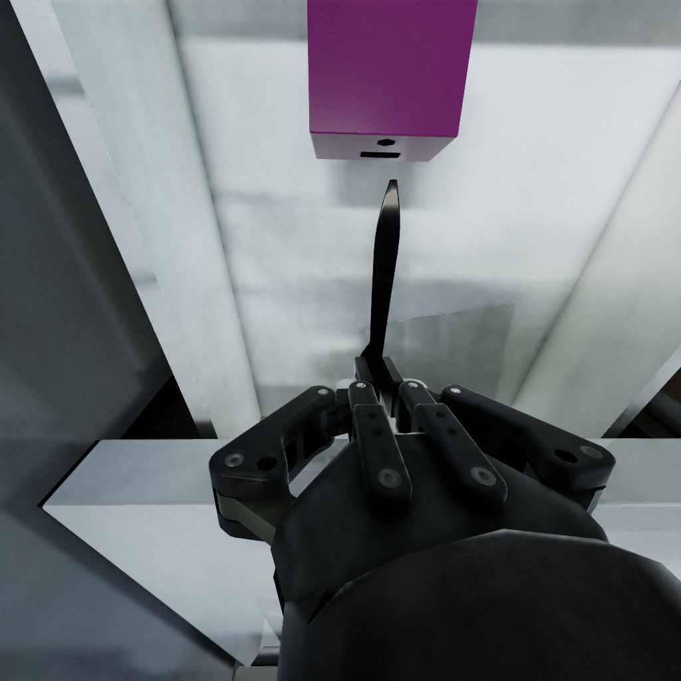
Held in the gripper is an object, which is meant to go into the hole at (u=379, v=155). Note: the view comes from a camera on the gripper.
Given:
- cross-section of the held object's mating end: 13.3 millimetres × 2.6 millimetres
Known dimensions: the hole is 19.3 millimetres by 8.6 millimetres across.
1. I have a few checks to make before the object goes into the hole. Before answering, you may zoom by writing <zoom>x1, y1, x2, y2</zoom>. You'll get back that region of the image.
<zoom>320, 90, 480, 250</zoom>
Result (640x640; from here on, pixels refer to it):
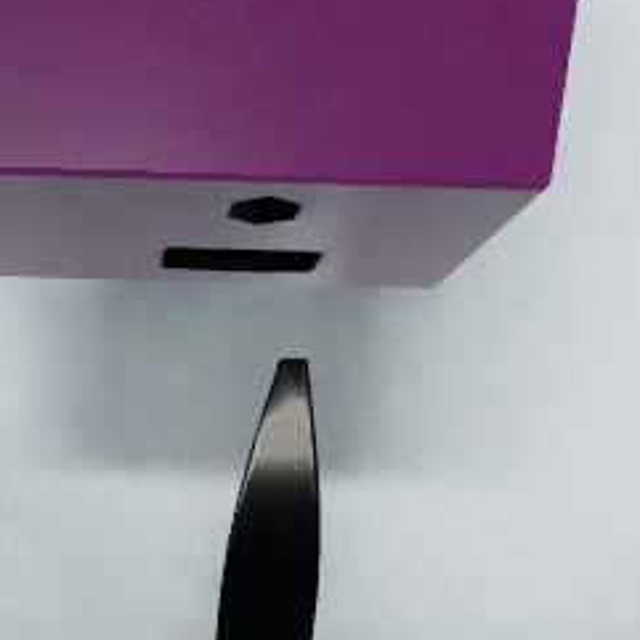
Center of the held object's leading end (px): [293, 359]
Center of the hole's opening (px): [239, 260]
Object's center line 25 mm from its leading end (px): [273, 571]
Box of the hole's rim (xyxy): [160, 247, 322, 272]
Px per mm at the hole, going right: 8.2
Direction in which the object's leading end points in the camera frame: [0.04, -0.94, -0.33]
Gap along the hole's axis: 10.2 mm
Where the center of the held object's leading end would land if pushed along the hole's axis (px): [300, 265]
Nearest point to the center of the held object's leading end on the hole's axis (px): [233, 356]
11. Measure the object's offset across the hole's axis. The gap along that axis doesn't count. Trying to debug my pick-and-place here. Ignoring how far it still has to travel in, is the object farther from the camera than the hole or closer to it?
Farther
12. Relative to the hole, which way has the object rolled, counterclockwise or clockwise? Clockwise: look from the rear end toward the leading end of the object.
Counterclockwise
